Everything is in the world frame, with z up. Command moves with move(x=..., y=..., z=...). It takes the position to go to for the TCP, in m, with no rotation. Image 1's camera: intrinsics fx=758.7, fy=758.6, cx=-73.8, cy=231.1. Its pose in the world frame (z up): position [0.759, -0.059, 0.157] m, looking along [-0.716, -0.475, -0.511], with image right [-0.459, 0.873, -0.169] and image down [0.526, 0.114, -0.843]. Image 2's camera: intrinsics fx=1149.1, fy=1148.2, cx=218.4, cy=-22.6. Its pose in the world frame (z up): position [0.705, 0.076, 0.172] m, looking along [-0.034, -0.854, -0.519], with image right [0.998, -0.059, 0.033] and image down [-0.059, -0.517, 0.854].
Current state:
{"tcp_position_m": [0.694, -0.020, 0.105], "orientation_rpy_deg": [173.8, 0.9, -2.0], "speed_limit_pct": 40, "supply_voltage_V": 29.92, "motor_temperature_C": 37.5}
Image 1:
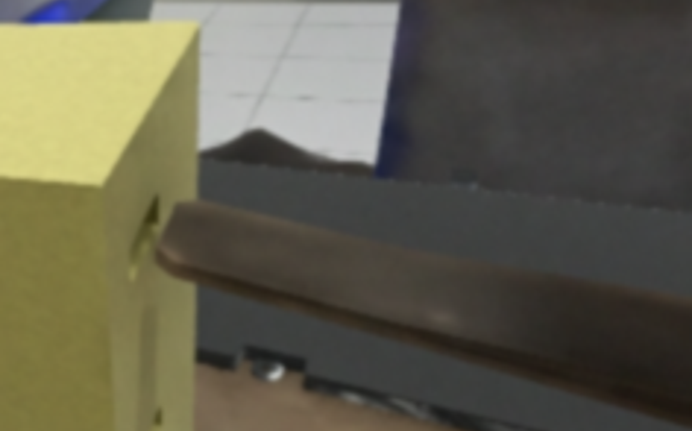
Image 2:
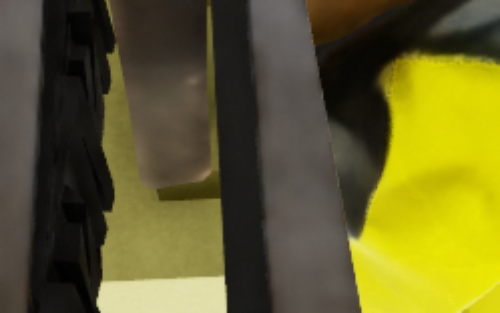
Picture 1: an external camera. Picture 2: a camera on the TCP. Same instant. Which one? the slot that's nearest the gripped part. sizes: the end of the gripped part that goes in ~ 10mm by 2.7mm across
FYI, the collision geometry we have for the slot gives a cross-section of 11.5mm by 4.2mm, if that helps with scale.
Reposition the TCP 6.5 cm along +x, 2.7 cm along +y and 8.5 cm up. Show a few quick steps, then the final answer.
Now at [0.694, -0.020, 0.105]
Move by [0.065, 0.027, 0.085]
x: 0.694 + 0.065 = 0.759
y: -0.020 + 0.027 = 0.007
z: 0.105 + 0.085 = 0.190
=> move(x=0.759, y=0.007, z=0.190)
